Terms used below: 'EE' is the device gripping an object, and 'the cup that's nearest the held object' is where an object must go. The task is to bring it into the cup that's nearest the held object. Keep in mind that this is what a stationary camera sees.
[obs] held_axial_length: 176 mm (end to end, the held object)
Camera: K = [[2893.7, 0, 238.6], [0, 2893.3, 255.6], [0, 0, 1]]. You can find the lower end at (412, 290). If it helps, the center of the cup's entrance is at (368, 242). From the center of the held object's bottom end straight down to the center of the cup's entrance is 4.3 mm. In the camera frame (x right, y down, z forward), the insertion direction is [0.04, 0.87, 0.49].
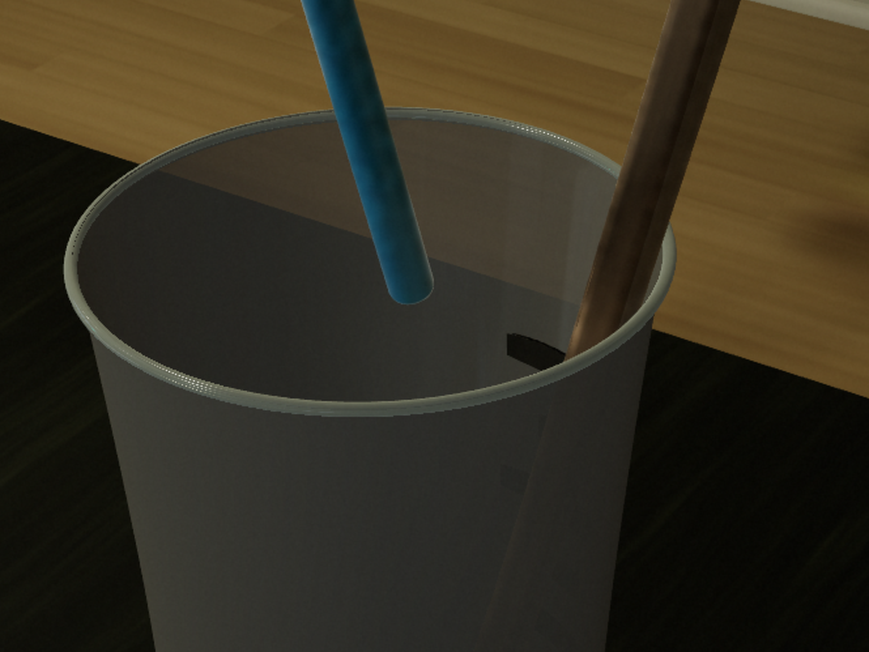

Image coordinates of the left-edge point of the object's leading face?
(389, 294)
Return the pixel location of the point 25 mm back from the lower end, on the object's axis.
(378, 173)
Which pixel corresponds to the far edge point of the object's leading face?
(411, 274)
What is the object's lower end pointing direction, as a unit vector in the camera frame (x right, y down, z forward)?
[0.24, 0.70, 0.67]
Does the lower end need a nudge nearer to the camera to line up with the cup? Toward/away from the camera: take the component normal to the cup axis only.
no
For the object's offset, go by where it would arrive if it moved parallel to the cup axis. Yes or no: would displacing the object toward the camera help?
No
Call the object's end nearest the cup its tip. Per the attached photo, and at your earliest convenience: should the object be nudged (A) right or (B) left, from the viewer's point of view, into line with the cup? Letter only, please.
B
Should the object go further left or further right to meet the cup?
left
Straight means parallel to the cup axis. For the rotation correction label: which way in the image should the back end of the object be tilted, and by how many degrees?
Right, 11°
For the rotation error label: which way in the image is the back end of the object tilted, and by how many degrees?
Left, 11°
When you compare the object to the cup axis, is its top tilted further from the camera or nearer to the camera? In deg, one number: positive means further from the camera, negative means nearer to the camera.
-15
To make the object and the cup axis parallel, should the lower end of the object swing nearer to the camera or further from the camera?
nearer
